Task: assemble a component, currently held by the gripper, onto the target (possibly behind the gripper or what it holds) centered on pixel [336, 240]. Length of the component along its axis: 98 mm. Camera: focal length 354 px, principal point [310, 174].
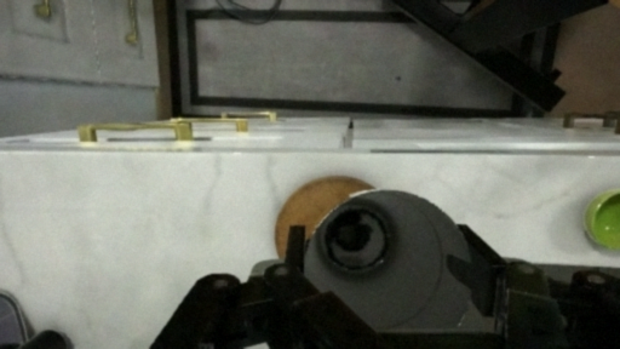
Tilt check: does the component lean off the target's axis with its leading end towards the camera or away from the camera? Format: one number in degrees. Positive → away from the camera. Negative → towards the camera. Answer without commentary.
13.0
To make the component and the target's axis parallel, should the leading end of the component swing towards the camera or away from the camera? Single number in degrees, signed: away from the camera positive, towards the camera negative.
-13.0
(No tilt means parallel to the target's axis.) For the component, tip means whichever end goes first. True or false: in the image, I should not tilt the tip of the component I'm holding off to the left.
True
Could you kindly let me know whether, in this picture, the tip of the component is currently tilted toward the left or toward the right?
The tip is tilted toward the left.
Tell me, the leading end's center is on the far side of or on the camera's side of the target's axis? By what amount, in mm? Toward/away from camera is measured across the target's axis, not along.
17 mm to the camera's side
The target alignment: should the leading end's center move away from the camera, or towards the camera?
Away
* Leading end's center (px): [355, 238]
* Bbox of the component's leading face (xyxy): [320, 202, 391, 274]
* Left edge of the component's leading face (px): [320, 235]
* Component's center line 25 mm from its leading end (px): [360, 244]
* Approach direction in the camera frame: [0.12, -0.19, 0.97]
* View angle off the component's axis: 11.2°
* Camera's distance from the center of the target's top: 28.1 cm
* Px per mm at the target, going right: 1.3
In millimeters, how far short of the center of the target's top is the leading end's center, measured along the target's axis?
Unclear from this far: roughly 15 to 44 mm. A closer look would settle it.
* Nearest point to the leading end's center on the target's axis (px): [334, 259]
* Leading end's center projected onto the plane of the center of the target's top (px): [355, 221]
